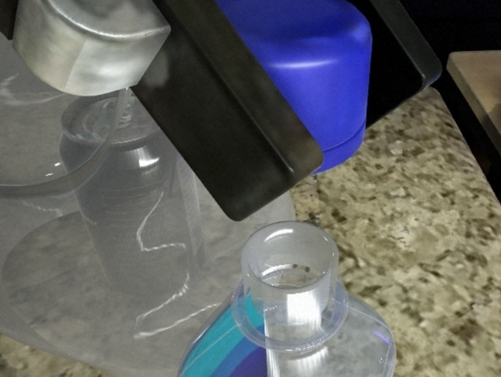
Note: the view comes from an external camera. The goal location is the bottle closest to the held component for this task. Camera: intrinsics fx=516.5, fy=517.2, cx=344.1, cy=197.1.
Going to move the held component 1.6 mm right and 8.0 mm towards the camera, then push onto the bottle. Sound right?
Not yet. That move goes the wrong way. Move the held component 1.6 mm right and 8.0 mm away from the camera. Then slide it straight on.
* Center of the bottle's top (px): (290, 254)
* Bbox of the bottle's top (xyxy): [240, 220, 339, 294]
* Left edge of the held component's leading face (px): (197, 126)
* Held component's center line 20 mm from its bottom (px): (280, 23)
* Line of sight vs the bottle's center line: 42 degrees
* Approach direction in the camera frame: [-0.07, 0.74, 0.67]
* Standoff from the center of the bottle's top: 45.0 mm
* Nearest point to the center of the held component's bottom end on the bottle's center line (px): (290, 104)
